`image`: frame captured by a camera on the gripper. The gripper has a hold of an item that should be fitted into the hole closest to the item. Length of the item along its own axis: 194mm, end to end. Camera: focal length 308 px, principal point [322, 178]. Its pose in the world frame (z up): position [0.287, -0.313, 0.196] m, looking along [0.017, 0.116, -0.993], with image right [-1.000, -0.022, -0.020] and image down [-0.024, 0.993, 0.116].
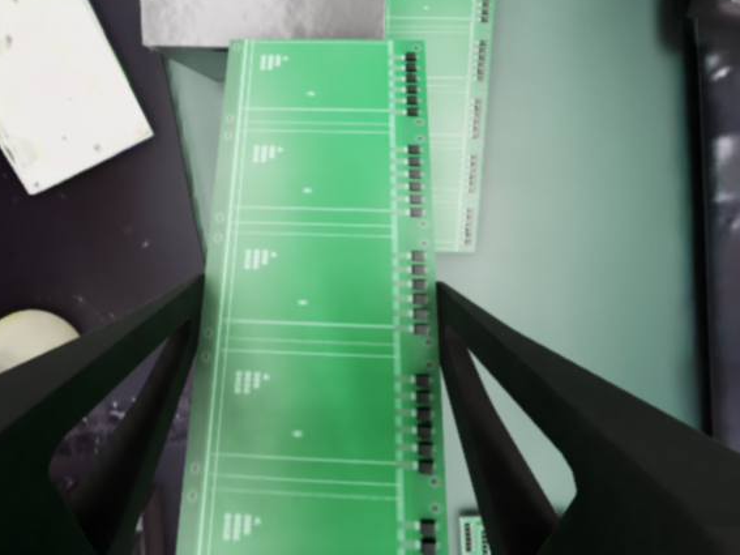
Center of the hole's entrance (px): [262, 50]
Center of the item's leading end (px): [326, 40]
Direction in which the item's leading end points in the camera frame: [0.03, -0.98, 0.21]
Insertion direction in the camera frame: [0.02, -0.99, -0.12]
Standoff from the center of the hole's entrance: 1.1 mm
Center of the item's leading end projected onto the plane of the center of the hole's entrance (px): [326, 37]
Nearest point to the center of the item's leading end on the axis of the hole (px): [262, 53]
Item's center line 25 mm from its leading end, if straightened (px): [324, 102]
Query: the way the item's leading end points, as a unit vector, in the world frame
[0.00, -0.95, -0.33]
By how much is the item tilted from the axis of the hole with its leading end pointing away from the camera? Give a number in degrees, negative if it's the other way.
19
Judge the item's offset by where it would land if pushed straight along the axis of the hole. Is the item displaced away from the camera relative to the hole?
No
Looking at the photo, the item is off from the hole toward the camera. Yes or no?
Yes
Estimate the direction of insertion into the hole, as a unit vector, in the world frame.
[0.00, -1.00, 0.00]
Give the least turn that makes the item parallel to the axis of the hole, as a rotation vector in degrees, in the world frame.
[-19, 0, 0]
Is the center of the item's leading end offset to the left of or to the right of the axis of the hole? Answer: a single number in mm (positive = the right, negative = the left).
28.1
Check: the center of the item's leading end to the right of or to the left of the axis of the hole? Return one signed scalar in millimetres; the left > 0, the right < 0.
-28.1
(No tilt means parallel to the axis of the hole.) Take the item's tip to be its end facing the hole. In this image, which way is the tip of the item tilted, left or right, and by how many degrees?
Right, 2 degrees
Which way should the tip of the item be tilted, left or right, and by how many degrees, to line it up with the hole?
Left, 2 degrees
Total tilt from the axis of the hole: 19 deg
